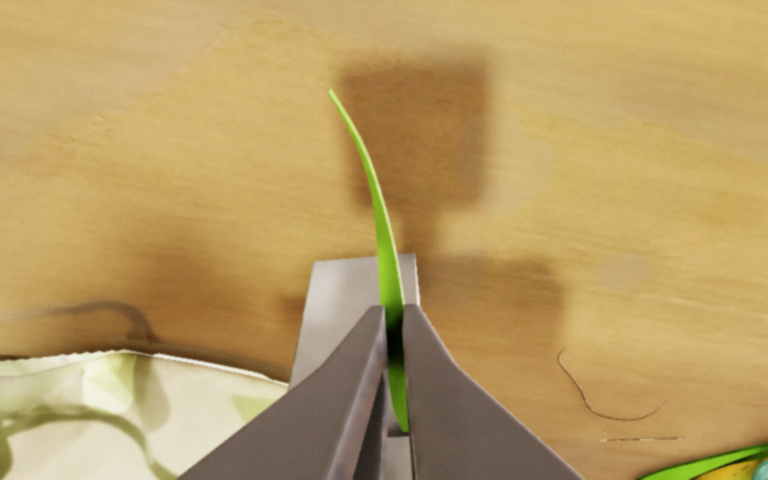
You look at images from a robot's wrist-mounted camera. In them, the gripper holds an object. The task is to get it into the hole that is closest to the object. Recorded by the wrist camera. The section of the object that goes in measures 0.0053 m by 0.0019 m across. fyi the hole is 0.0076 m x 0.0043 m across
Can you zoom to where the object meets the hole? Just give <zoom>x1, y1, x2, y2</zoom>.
<zoom>350, 300, 520, 470</zoom>
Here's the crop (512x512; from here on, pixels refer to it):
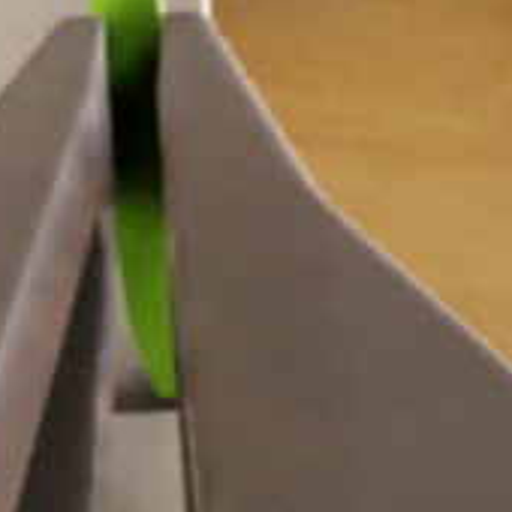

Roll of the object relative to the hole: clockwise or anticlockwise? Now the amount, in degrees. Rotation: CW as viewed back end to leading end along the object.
10 degrees clockwise

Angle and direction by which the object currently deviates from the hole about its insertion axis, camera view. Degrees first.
10° clockwise

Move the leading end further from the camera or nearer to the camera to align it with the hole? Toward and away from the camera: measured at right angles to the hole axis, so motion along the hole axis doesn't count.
Further

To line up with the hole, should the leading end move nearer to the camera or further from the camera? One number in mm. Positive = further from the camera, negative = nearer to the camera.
2.1

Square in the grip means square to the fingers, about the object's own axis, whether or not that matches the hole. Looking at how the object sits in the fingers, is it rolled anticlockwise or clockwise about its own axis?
Clockwise

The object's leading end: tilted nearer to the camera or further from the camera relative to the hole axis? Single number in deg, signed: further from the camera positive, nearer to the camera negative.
-11

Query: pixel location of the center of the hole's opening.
(139, 389)

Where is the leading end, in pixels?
(171, 388)

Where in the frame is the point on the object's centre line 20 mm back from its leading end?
(144, 191)

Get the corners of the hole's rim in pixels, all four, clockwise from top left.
(95, 370), (184, 365), (185, 410), (94, 415)

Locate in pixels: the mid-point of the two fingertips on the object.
(138, 80)

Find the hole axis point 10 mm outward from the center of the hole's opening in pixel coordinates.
(126, 315)

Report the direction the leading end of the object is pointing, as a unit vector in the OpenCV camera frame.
[0.12, 0.90, 0.42]

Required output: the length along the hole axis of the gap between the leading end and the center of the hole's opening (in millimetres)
2.5

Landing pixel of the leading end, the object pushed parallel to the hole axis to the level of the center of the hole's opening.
(174, 406)
